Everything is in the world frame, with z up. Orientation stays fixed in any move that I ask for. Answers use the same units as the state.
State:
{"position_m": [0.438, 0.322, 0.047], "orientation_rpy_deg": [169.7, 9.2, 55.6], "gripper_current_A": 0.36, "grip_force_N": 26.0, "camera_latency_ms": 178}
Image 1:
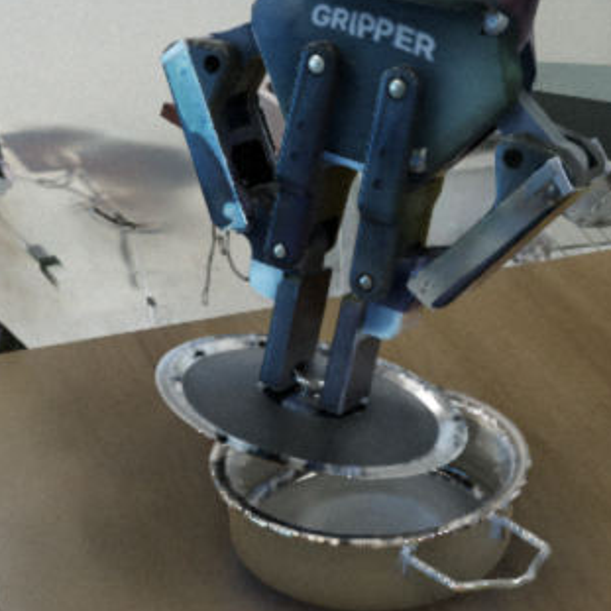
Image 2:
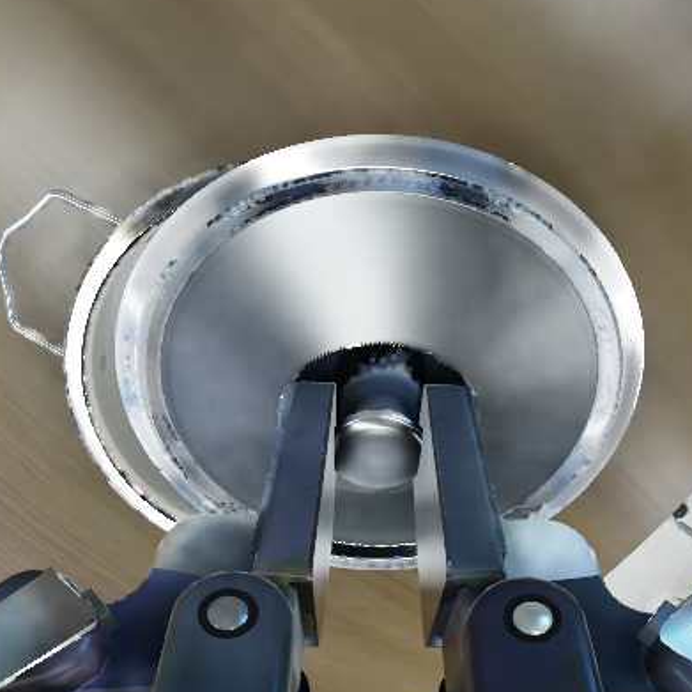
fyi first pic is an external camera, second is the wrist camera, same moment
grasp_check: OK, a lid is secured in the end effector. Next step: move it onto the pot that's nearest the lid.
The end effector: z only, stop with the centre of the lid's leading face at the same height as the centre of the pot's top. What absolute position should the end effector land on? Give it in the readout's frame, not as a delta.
[0.438, 0.322, 0.031]
